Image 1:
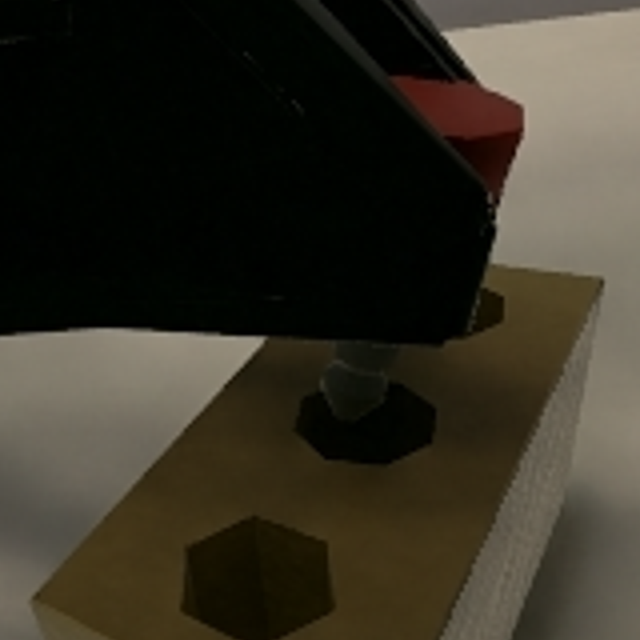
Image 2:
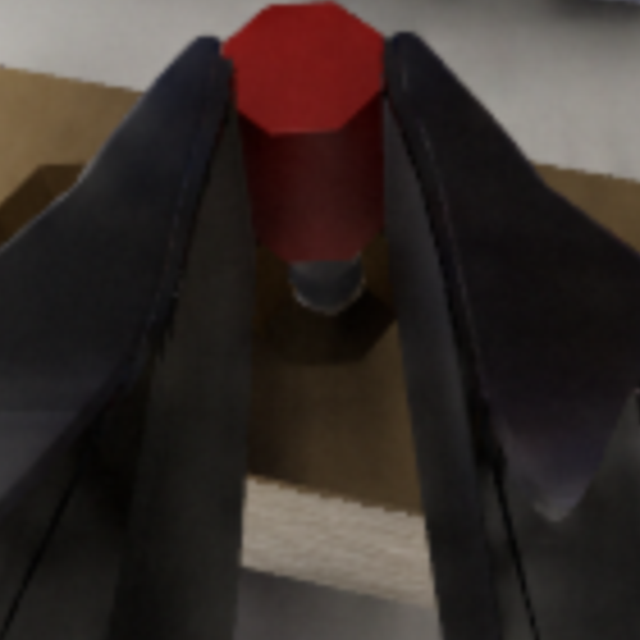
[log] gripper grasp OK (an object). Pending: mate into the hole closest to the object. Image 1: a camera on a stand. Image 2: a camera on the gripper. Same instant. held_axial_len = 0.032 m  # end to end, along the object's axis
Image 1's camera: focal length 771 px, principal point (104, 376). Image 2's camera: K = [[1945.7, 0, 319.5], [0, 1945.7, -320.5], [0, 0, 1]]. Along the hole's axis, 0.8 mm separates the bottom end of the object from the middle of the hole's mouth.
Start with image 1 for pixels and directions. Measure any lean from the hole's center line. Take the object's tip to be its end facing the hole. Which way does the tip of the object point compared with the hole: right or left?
Left

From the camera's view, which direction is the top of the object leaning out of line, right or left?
Right

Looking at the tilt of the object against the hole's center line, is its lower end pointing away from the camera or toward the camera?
Away
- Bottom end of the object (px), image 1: (345, 415)
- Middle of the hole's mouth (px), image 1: (364, 419)
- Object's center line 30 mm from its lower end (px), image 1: (432, 122)
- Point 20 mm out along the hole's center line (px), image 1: (361, 239)
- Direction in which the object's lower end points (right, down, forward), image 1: [-0.02, 0.77, 0.64]
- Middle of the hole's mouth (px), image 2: (322, 285)
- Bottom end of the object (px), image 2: (330, 302)
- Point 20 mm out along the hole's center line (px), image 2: (307, 197)
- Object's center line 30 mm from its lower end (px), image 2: (303, 77)
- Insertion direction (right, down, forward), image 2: [0.06, 0.59, 0.81]
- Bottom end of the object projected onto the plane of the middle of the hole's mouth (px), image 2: (330, 305)
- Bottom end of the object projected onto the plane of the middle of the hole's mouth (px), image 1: (345, 421)

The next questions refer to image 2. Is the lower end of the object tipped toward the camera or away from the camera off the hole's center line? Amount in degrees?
Toward, 13°

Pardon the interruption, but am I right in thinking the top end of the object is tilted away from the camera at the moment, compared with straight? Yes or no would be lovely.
Yes
